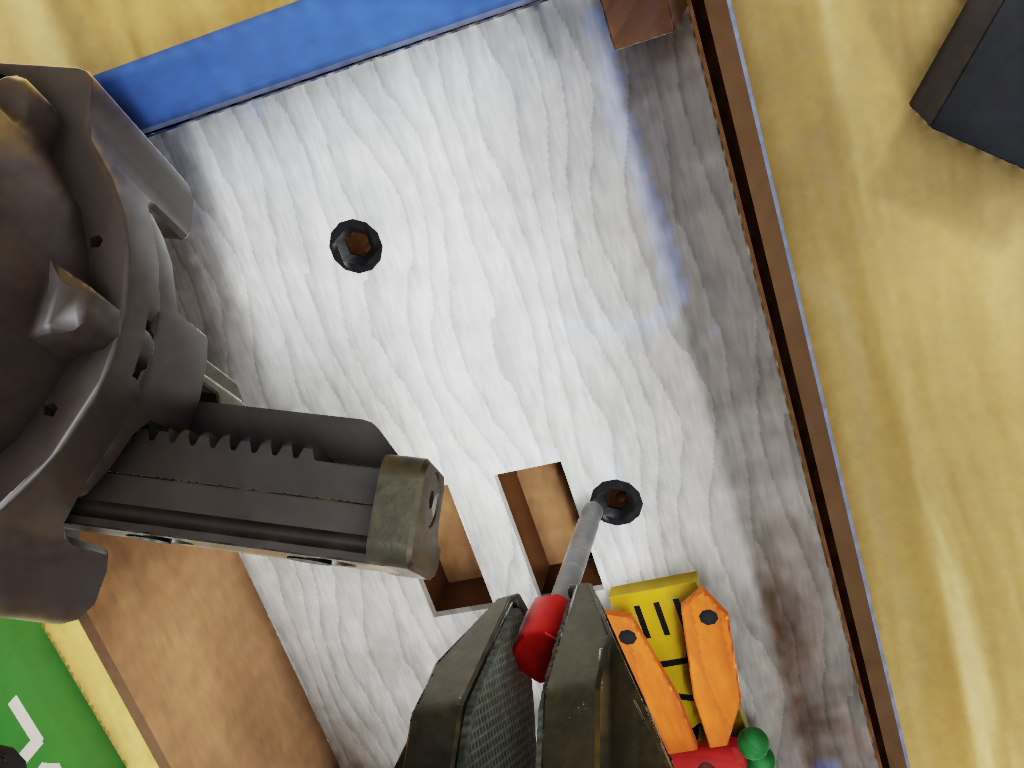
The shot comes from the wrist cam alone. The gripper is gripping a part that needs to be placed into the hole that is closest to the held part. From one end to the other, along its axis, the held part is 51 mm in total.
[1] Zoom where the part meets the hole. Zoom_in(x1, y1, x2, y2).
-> zoom_in(510, 420, 690, 600)
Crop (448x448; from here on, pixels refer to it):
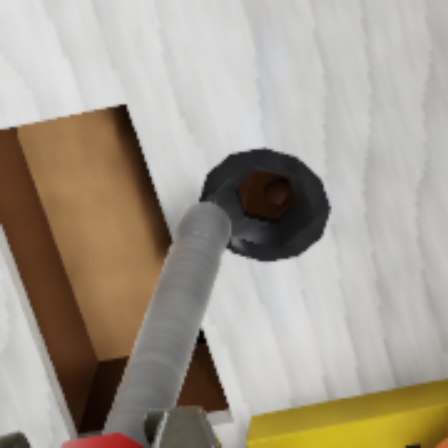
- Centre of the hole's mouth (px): [264, 205]
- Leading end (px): [210, 210]
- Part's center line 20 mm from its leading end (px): [167, 337]
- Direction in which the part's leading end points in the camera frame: [0.23, -0.34, 0.91]
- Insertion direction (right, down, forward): [0.19, -0.40, 0.90]
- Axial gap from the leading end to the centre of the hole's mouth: 2.6 mm
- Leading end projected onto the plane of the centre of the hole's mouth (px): [214, 193]

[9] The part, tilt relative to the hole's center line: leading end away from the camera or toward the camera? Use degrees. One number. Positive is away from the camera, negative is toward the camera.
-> 3

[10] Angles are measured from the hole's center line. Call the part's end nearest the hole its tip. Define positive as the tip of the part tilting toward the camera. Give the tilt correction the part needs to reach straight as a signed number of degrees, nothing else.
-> 3

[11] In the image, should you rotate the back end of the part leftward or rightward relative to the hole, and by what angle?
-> Rightward, 3°
